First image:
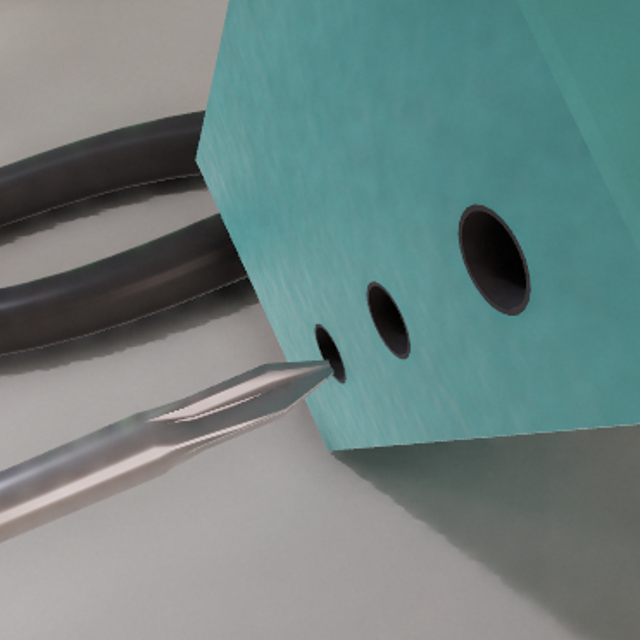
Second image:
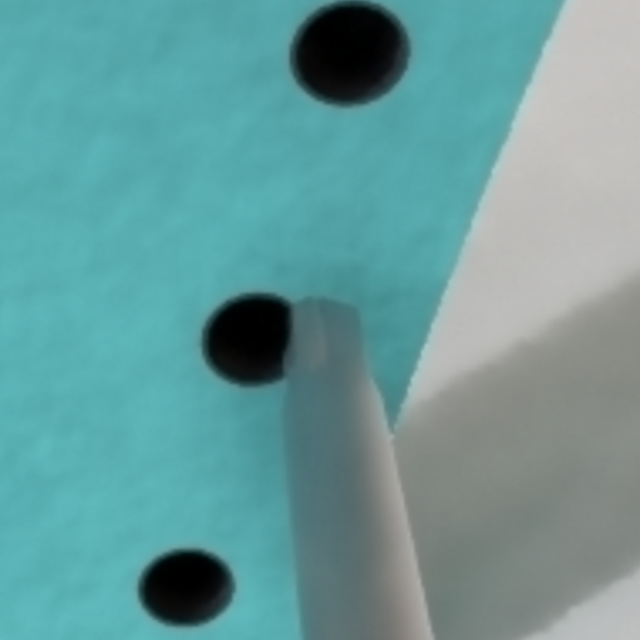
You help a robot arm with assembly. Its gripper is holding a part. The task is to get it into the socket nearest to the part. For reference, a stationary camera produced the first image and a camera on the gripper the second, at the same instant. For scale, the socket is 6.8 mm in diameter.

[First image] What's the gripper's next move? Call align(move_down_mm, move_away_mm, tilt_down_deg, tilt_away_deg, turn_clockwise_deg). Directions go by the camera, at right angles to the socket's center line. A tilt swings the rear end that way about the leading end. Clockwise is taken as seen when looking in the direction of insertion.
align(-1.7, 7.1, 1, 1, 0)
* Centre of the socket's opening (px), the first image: (387, 320)
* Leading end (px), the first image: (329, 367)
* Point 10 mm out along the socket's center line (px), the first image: (282, 366)
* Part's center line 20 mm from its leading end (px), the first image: (107, 461)
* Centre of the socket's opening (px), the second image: (255, 340)
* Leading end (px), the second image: (315, 304)
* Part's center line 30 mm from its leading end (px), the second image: (349, 542)
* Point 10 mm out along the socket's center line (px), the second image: (259, 404)
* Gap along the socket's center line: 8 mm
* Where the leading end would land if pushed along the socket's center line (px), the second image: (309, 258)
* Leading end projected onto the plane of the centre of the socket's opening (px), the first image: (423, 327)

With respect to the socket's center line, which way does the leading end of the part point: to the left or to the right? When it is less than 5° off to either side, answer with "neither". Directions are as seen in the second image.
neither

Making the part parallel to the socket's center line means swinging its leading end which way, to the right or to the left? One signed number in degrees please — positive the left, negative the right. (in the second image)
0
